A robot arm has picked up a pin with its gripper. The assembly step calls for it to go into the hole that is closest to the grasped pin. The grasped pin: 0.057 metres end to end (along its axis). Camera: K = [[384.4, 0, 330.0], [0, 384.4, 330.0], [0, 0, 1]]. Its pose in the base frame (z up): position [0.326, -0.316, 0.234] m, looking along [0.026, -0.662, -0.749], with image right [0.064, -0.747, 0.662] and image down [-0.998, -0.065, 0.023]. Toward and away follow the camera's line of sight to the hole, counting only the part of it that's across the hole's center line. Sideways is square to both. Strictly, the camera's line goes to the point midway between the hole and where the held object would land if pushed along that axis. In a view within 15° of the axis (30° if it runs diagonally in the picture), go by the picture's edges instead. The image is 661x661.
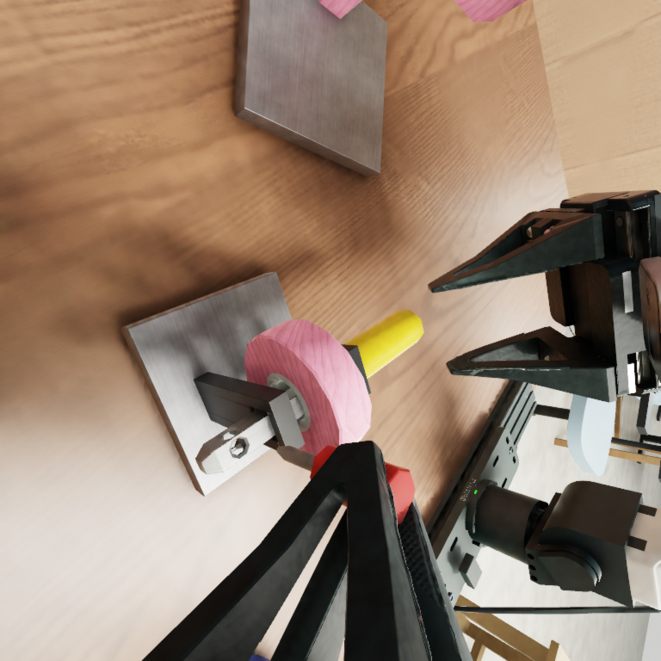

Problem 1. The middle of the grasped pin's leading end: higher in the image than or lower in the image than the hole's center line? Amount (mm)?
Higher, 5.7 mm

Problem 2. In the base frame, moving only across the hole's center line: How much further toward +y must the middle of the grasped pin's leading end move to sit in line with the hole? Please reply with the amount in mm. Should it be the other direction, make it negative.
+3.2

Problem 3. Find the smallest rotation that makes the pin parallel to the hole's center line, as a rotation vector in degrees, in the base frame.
[-2, -1, 0]

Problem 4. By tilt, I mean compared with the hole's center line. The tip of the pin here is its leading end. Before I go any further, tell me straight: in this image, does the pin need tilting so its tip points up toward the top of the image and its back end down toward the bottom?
Yes

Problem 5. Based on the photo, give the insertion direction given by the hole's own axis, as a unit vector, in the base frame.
[0.00, 0.00, -1.00]

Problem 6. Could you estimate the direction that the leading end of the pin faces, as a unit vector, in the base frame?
[-0.02, 0.03, -1.00]
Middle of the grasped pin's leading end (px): [278, 449]
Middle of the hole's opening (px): [239, 447]
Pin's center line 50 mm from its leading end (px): [380, 489]
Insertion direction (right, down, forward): [-0.66, -0.02, 0.75]
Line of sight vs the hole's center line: 33 degrees
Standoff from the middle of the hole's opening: 24.3 mm
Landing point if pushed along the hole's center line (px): [247, 435]
